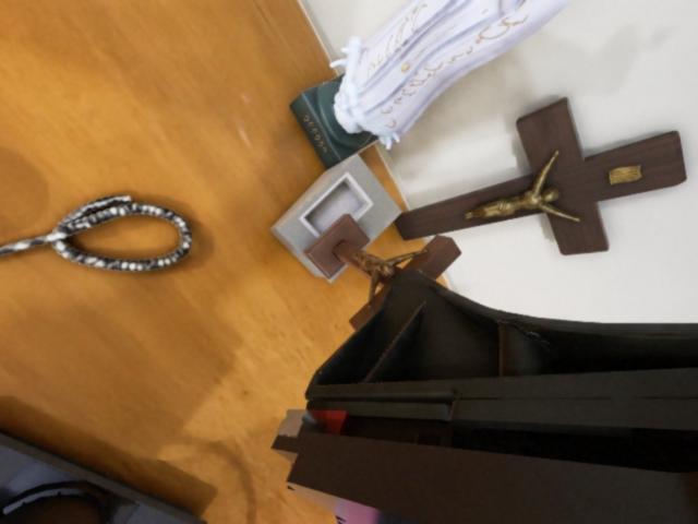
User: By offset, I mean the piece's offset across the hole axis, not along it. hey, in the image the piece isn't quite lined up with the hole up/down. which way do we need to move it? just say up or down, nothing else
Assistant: up

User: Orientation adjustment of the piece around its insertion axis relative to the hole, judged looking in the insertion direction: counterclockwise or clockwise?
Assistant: counterclockwise
